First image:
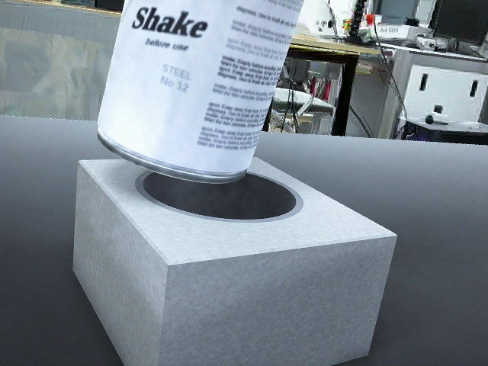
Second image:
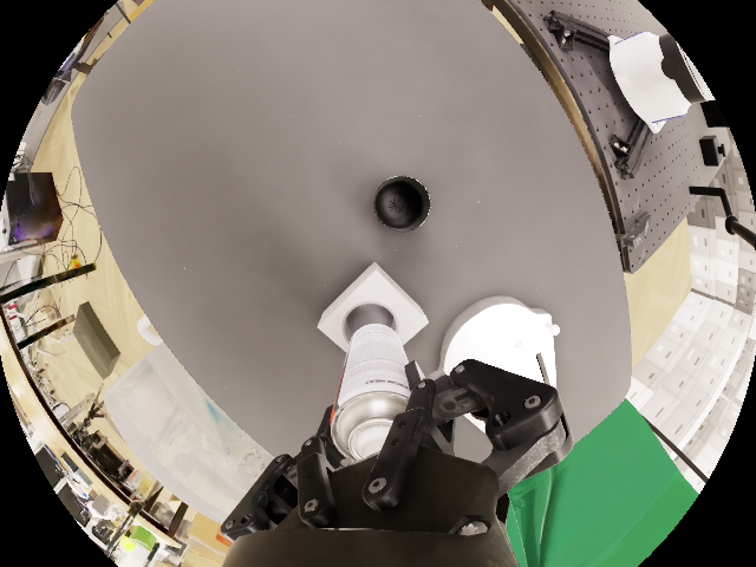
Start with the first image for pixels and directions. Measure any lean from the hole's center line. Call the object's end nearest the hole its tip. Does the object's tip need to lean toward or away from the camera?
It needs to lean toward the camera.
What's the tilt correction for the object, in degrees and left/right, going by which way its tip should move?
9° right
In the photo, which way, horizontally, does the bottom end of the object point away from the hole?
Left
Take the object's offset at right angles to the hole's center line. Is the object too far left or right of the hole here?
left
